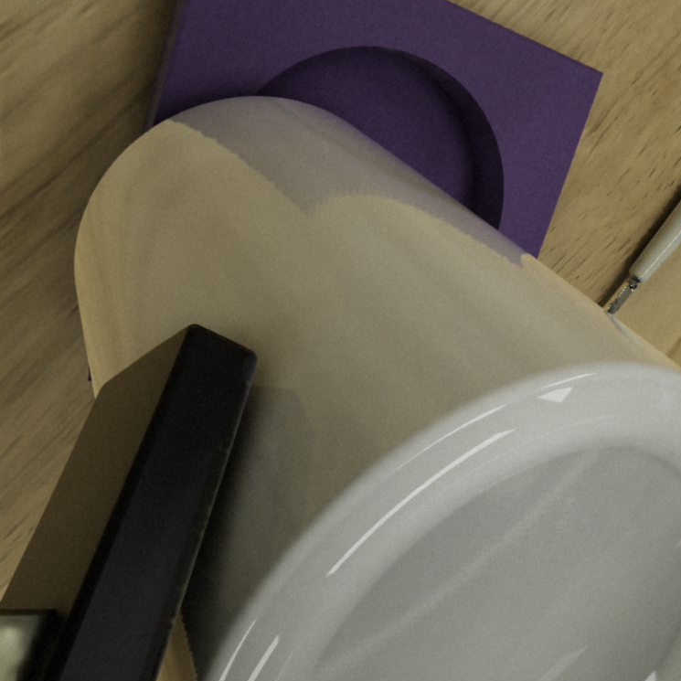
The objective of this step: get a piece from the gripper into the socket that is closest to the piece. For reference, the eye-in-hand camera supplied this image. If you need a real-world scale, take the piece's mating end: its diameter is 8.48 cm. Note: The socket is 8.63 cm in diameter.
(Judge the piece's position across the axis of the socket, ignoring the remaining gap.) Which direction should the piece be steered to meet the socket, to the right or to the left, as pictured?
It should be steered to the right.
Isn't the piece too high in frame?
No
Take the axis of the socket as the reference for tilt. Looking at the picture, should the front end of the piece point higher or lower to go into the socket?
lower
